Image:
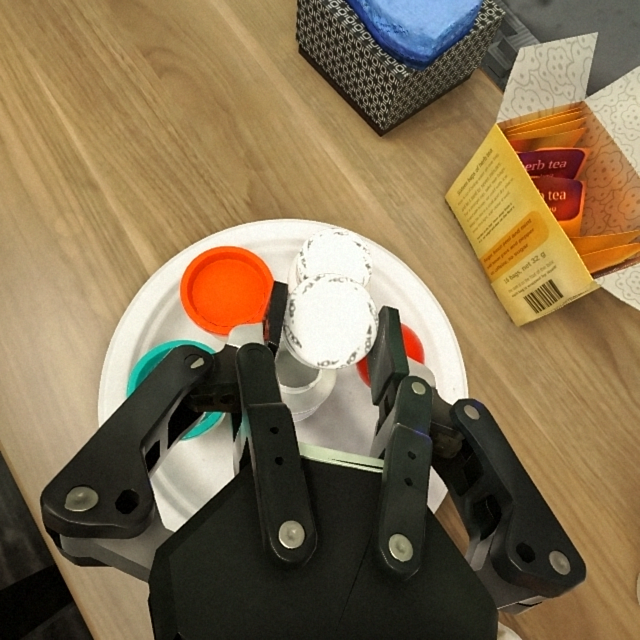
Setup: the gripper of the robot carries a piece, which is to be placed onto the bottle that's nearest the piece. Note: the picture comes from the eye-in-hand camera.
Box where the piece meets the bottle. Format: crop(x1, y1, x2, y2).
crop(220, 260, 400, 440)
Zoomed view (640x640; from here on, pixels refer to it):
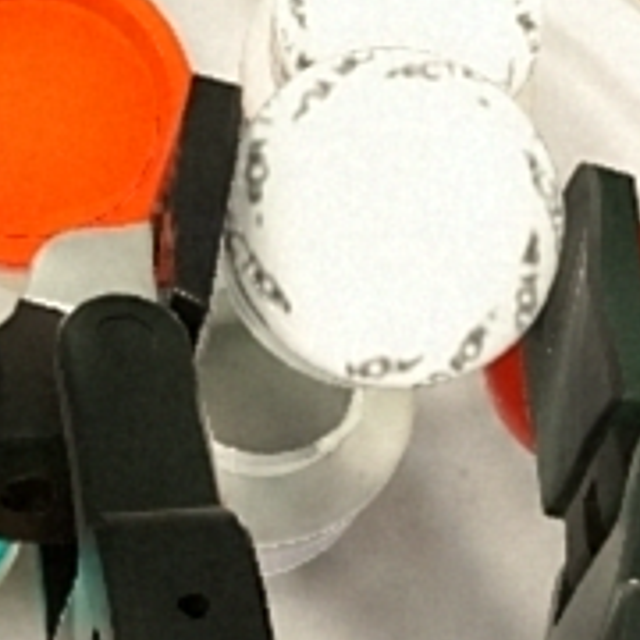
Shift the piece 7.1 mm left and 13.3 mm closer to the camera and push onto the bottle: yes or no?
No. Tilt the piece's upper end 7° left and 8° farther from the camera, pivoting on its bottom. Then make that move, and push it straight on.
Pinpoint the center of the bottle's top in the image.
(268, 348)
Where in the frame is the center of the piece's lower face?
(368, 233)
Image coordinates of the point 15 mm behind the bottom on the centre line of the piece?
(394, 217)
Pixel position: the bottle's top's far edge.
(307, 242)
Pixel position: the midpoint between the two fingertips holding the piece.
(388, 181)
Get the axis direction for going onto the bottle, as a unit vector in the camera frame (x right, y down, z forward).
[-0.11, 0.30, 0.95]
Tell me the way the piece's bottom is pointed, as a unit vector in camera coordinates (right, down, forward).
[-0.19, 0.13, 0.97]
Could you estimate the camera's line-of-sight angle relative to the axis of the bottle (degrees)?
13°
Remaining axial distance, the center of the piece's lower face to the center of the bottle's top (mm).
Unclear from nearly end-on: about 15 to 37 mm. A look from the side would help.
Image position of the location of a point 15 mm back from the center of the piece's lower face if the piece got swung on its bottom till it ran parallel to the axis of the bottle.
(385, 195)
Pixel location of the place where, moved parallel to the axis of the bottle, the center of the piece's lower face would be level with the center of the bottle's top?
(351, 275)
